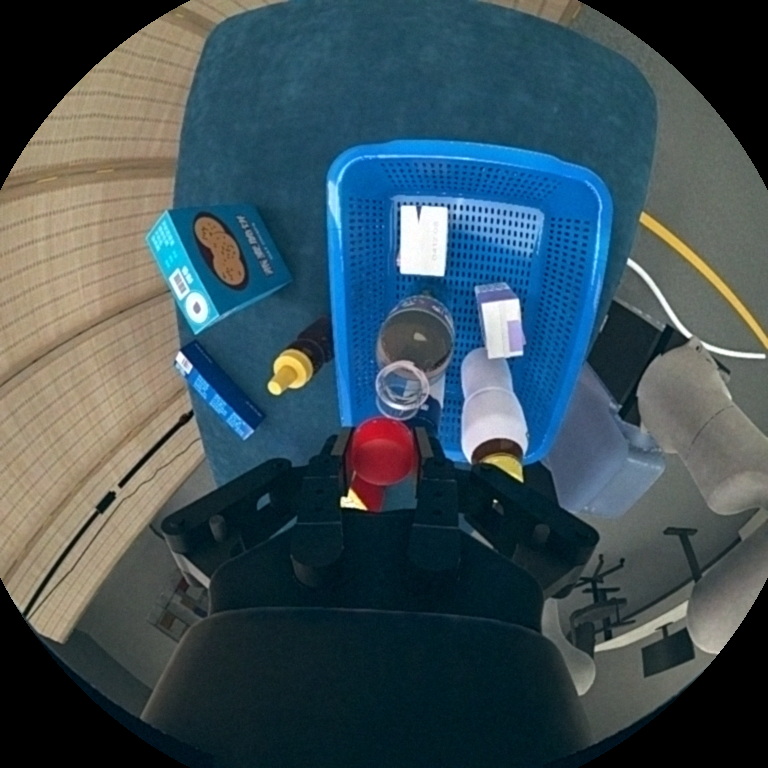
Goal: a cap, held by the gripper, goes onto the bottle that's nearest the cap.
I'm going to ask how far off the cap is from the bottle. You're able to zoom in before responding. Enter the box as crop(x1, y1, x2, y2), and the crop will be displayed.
crop(300, 340, 460, 500)
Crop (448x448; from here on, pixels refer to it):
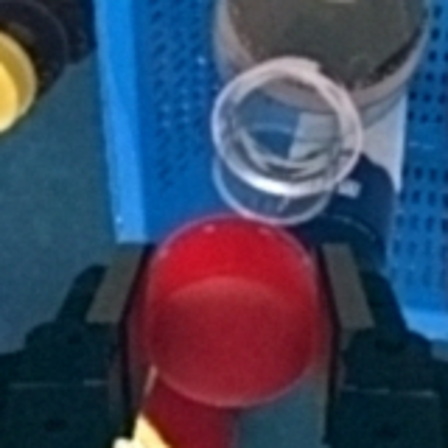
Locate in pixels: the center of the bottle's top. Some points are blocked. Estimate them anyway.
(272, 176)
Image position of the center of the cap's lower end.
(232, 288)
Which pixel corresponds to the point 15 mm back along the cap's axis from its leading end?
(231, 337)
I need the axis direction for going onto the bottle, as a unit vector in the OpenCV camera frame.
[0.21, -0.50, 0.84]
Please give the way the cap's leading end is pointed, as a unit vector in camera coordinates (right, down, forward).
[0.01, -0.37, 0.93]
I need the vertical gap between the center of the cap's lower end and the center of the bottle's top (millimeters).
26 mm
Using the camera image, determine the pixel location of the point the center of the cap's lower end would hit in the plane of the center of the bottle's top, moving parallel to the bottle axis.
(259, 205)
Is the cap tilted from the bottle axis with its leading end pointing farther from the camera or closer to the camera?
farther
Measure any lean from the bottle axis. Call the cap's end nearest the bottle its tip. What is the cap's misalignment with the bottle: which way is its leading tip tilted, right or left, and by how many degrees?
Left, 9 degrees
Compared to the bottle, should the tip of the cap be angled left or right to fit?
Right.
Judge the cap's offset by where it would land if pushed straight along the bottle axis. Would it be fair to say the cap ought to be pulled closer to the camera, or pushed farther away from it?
pulled
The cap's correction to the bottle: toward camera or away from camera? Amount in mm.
Toward camera, 8 mm.
